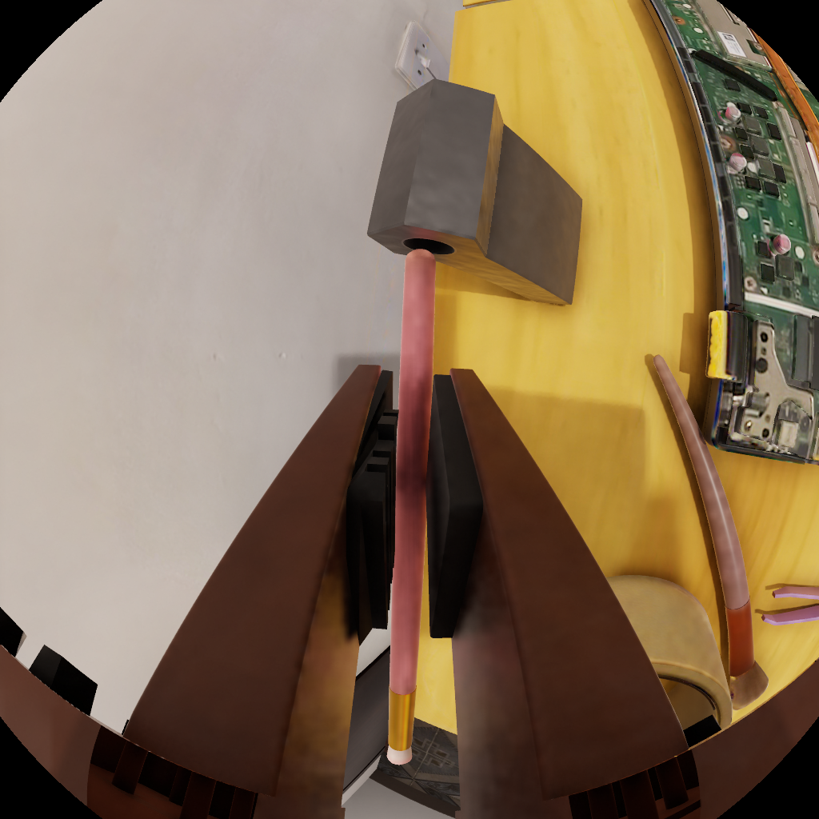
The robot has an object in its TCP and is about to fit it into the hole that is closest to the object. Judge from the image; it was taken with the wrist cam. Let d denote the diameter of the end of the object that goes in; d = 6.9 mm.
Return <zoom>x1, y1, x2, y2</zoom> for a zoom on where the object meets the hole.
<zoom>320, 170, 500, 350</zoom>
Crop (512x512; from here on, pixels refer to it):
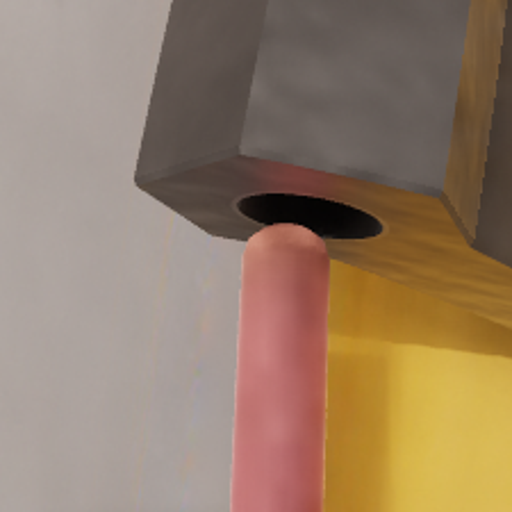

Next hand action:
Swing the object's back end 7.2 deg left and 8.6 deg away from the camera, pivoting on its leading end. Move the object 2 mm right. Then guide it straight in.

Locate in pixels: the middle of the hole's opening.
(310, 217)

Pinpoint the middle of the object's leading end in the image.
(286, 230)

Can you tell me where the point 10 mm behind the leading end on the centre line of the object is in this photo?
(282, 348)

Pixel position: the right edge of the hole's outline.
(382, 231)

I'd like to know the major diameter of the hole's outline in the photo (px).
148

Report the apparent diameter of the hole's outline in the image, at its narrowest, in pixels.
39

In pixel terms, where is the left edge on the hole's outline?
(237, 205)

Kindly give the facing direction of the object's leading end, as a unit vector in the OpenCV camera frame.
[0.04, -1.00, -0.04]

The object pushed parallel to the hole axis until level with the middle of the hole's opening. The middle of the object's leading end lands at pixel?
(289, 213)

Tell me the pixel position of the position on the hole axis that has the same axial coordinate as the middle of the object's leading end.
(307, 233)
